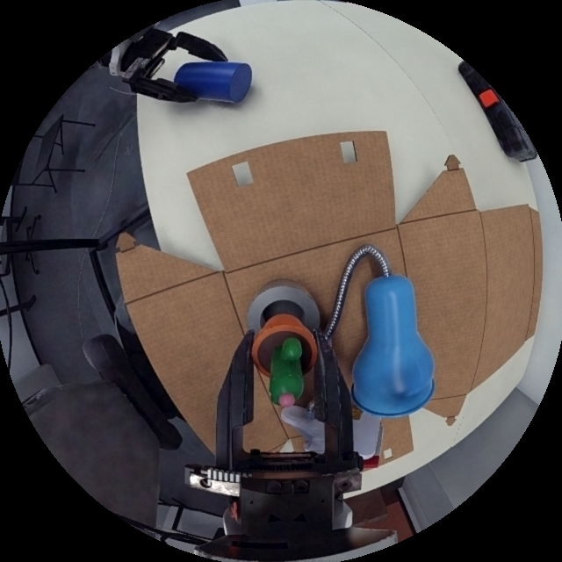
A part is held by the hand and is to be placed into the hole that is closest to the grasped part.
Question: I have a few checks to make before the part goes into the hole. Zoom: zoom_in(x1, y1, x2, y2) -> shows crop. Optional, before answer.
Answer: zoom_in(180, 250, 380, 450)
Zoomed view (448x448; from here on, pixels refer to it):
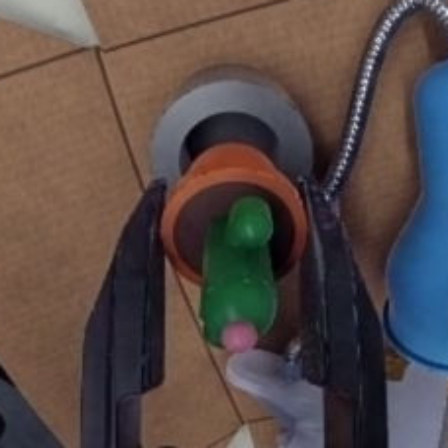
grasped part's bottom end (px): [232, 185]
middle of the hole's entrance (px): [231, 162]
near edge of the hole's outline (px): [229, 111]
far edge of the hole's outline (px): [233, 209]
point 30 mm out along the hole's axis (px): [232, 199]
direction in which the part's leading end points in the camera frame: [-0.01, -0.17, 0.99]
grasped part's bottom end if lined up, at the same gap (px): [232, 190]
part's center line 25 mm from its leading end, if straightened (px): [233, 227]

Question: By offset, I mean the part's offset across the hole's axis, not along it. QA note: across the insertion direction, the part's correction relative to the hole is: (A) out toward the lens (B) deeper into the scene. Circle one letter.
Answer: B

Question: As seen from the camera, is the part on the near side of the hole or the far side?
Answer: near
